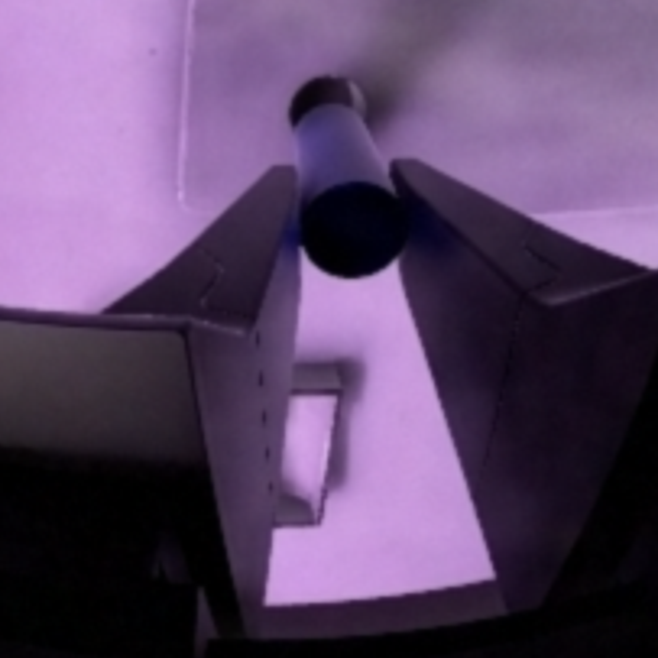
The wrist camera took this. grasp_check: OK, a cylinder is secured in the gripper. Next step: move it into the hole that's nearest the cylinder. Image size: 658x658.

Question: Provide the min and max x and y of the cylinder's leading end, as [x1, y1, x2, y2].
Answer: [294, 103, 367, 173]

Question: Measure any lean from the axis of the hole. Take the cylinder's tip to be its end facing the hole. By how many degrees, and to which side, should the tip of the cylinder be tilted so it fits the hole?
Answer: 6° to the left

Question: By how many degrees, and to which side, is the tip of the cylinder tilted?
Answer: 6° to the right

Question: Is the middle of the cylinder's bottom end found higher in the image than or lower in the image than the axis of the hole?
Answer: lower

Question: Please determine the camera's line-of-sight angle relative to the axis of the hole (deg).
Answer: 16°

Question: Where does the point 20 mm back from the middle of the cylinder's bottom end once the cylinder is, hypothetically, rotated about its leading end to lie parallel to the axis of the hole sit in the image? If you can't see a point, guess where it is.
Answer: (350,165)

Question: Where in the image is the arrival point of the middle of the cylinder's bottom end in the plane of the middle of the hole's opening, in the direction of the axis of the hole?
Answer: (329,136)

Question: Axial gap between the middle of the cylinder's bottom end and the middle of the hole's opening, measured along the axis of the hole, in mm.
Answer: Can't tell exactly from this far: roughly 0 to 10 mm. A closer look would settle it.

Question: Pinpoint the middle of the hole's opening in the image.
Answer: (328,113)
